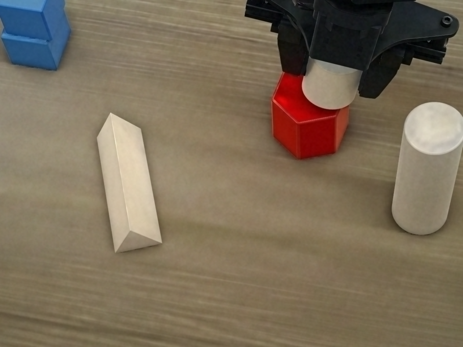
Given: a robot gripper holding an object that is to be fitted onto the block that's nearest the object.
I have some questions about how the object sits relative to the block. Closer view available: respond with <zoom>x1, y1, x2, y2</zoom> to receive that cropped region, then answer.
<zoom>230, 20, 410, 200</zoom>
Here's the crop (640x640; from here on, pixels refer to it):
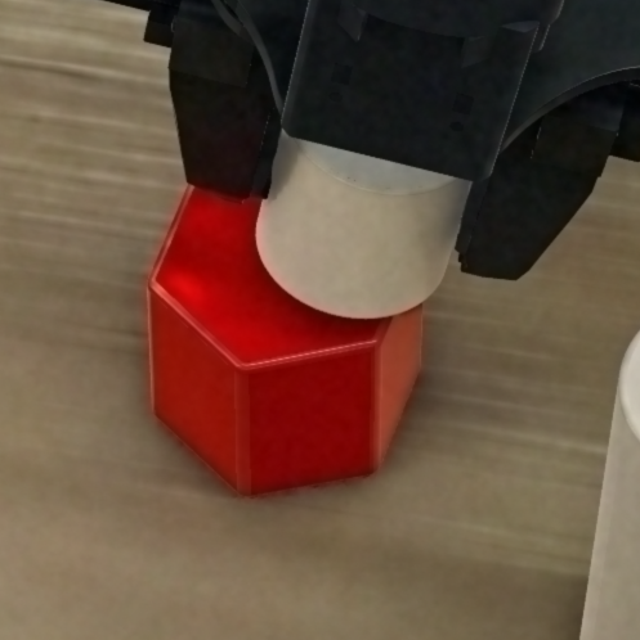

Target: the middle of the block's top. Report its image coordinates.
(286, 256)

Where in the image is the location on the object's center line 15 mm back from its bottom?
(368, 179)

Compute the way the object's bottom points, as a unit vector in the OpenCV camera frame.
[-0.10, 0.59, 0.80]

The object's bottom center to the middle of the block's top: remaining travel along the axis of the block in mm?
5.8 mm

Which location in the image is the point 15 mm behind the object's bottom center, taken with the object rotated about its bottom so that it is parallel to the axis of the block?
(351, 190)

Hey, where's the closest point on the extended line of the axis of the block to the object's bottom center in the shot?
(285, 236)

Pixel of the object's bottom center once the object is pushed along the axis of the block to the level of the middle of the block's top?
(351, 265)

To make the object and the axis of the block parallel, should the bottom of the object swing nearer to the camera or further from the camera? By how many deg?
Further, 8.3 degrees

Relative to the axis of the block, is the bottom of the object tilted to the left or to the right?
Left

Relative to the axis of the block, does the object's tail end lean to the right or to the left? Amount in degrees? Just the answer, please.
Right, 9.8 degrees

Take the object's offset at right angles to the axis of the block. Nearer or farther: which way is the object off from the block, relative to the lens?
Nearer

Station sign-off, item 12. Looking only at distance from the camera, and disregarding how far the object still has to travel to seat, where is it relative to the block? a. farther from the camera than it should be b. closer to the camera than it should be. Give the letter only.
b

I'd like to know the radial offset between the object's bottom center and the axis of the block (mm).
10.1 mm
